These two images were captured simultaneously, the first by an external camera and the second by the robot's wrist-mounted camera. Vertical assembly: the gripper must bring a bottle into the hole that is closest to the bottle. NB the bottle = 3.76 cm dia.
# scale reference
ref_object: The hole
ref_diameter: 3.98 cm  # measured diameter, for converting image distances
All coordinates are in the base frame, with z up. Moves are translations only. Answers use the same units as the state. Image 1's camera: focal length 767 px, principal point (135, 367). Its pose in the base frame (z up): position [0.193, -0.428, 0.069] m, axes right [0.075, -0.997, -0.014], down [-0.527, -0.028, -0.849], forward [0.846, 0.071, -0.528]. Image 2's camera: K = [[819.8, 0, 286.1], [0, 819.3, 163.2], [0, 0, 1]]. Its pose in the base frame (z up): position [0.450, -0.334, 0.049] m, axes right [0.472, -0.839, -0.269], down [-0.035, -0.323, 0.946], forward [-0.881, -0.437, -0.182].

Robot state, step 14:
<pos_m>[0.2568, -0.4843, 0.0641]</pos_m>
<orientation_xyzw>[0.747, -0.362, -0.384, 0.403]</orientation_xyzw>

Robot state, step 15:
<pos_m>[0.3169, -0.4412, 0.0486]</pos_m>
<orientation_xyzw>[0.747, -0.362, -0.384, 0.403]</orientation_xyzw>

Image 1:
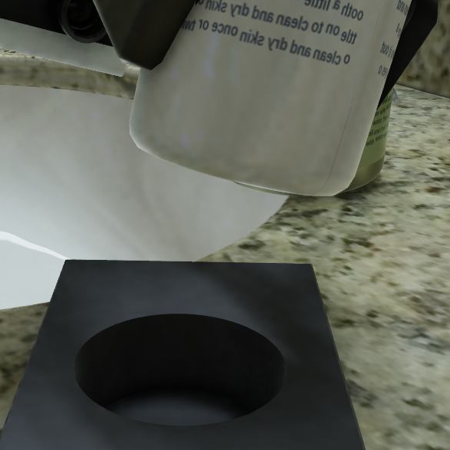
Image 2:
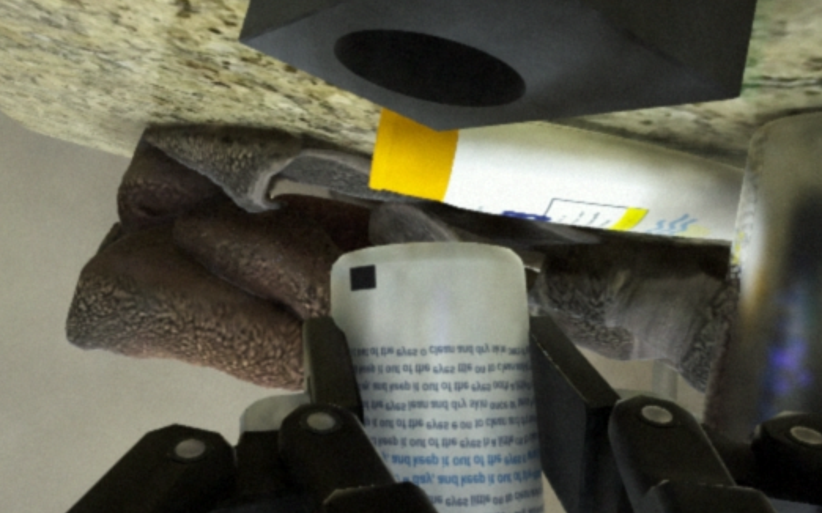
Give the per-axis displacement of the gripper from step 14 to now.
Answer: [0.0601, 0.0431, -0.0155]
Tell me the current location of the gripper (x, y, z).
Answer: [0.3169, -0.4412, 0.0486]
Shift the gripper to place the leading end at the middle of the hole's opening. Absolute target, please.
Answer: [0.3144, -0.4327, 0.0126]
